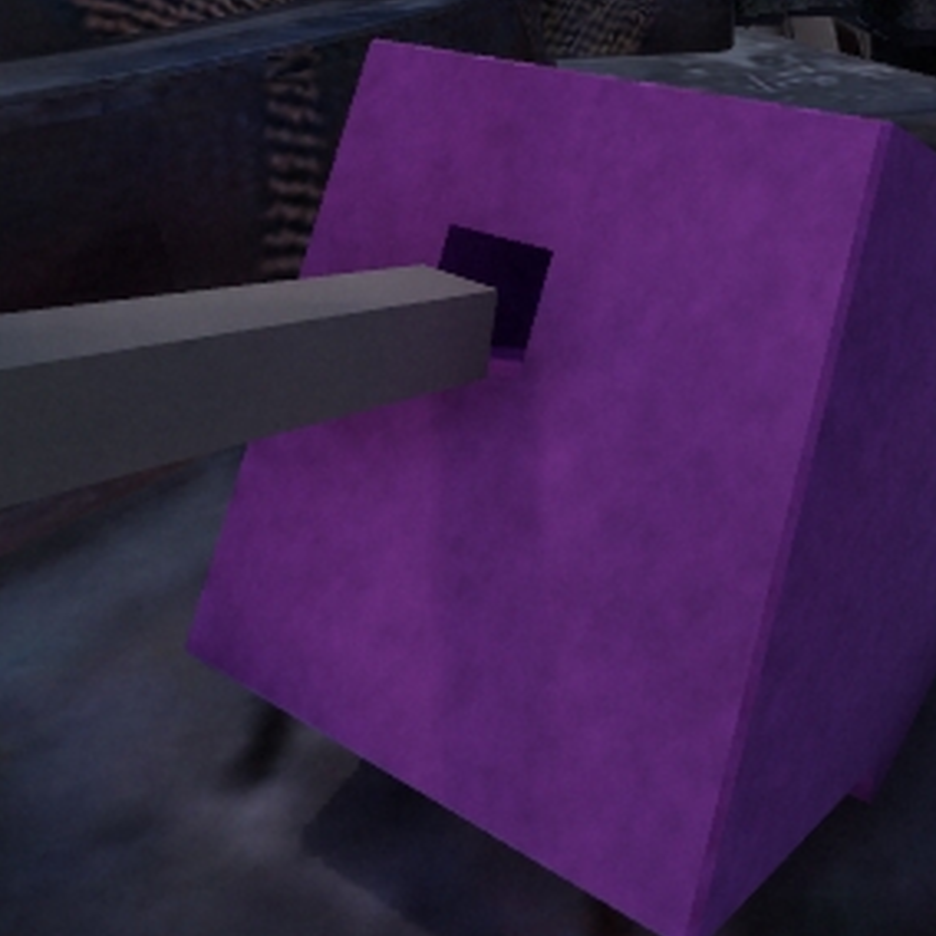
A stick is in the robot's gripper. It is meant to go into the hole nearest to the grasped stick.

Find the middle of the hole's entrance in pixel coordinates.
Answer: (482, 298)
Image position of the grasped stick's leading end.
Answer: (454, 320)
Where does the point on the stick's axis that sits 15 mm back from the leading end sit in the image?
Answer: (250, 359)
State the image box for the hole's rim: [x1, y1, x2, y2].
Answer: [415, 223, 553, 379]
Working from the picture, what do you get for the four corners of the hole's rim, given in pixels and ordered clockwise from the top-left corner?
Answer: (450, 223), (553, 250), (517, 379), (415, 345)
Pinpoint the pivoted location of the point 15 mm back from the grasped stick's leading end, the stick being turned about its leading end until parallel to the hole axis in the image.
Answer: (260, 308)
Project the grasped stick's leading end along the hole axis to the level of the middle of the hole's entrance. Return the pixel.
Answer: (478, 322)
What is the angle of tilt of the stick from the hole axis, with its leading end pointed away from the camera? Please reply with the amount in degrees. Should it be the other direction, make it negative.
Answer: -2
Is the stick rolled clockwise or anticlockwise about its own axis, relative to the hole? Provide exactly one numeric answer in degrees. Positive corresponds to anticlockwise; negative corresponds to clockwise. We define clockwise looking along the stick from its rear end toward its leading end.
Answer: -2
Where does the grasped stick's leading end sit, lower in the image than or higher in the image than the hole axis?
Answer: Lower
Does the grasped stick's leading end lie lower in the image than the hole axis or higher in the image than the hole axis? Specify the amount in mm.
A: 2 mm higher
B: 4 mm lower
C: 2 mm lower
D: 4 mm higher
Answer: C
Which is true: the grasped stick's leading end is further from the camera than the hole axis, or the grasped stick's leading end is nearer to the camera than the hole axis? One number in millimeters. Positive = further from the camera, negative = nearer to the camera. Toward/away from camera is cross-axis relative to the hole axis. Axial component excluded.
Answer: 0
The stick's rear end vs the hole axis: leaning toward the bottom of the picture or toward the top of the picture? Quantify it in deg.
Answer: Down, 12°
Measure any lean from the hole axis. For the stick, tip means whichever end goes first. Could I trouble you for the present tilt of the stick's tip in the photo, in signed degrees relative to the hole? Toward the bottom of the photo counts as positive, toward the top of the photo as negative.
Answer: -12°
